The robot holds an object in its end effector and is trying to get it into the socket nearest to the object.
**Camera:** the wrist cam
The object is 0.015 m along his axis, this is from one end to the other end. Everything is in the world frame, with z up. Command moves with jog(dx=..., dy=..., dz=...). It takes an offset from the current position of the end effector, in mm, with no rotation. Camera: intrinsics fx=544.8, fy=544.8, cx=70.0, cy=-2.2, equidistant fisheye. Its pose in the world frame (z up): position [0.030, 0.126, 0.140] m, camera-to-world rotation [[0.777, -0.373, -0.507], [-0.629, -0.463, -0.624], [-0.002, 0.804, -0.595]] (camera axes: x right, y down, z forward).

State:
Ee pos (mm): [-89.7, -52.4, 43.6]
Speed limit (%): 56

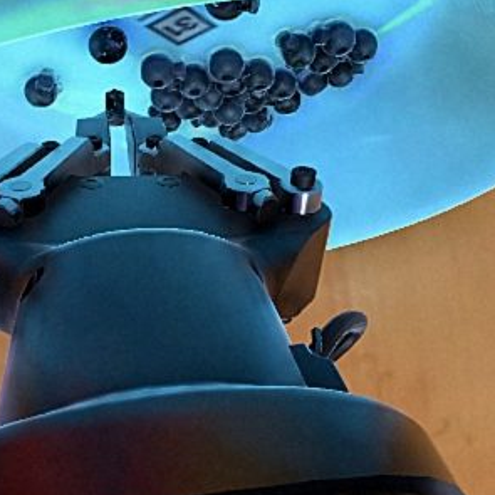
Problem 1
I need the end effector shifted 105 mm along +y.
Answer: jog(dx=0.0, dy=105.0, dz=0.0)
